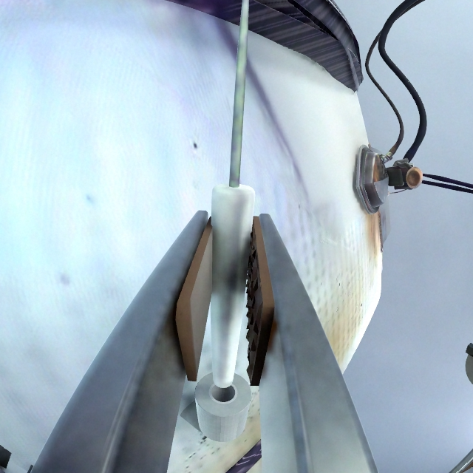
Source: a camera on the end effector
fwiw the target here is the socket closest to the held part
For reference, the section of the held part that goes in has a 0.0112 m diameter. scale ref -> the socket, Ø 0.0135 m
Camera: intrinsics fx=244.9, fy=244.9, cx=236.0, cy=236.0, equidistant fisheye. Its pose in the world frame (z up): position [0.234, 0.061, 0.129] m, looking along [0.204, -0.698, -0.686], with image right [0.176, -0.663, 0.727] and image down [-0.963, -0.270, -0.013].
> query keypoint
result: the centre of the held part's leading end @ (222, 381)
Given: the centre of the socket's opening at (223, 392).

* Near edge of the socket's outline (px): (222, 402)
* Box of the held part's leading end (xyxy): [213, 373, 232, 389]
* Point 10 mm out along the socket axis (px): (223, 382)
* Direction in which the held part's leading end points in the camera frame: [-0.06, 0.91, 0.40]
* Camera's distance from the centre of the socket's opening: 14.6 cm
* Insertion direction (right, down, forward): [-0.06, 0.92, 0.38]
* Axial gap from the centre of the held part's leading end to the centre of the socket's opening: 15.2 mm
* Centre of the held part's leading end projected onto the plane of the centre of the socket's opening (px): (222, 395)
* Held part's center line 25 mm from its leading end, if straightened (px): (224, 350)
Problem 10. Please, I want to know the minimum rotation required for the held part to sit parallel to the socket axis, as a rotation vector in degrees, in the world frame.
[0, 1, -1]
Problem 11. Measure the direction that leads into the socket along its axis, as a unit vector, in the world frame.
[-0.82, -0.48, -0.31]
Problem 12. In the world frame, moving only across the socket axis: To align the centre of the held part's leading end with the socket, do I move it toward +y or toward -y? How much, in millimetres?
1.5 mm -y
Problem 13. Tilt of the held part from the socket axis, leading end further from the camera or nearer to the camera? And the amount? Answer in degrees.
1° further
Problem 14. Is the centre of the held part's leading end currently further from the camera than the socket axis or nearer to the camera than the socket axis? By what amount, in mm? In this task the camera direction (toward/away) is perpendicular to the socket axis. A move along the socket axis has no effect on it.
2.4 mm nearer
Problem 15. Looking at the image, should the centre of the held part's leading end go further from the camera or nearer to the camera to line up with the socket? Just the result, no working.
Further
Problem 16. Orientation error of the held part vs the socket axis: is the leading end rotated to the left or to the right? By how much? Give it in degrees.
0°
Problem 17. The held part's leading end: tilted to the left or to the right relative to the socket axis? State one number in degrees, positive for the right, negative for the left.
0
